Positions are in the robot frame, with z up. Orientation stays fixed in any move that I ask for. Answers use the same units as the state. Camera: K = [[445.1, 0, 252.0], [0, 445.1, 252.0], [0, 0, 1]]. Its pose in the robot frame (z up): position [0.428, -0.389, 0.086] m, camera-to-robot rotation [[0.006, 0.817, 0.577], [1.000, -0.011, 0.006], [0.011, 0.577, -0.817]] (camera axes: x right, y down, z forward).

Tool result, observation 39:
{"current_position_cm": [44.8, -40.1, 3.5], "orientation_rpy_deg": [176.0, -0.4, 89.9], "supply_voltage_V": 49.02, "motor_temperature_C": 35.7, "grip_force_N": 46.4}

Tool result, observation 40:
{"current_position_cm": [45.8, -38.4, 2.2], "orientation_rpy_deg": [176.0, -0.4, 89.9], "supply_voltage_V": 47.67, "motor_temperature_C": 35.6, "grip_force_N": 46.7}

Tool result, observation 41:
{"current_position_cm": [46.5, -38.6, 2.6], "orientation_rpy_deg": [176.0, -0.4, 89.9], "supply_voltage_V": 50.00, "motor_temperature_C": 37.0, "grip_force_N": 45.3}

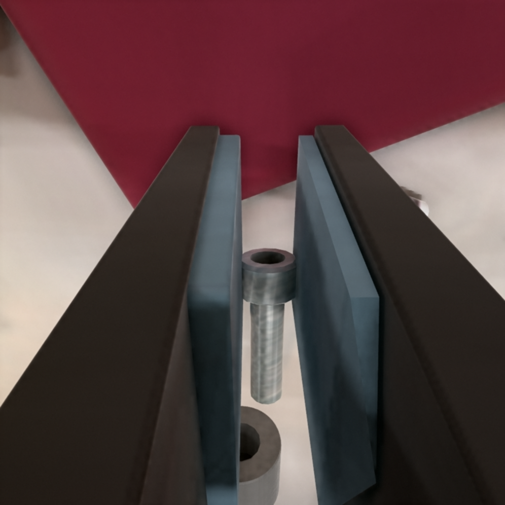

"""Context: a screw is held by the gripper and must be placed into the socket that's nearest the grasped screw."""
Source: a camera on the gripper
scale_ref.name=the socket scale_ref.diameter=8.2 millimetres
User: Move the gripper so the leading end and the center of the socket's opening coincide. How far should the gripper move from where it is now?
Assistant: [1.4, -0.5, 0.0]
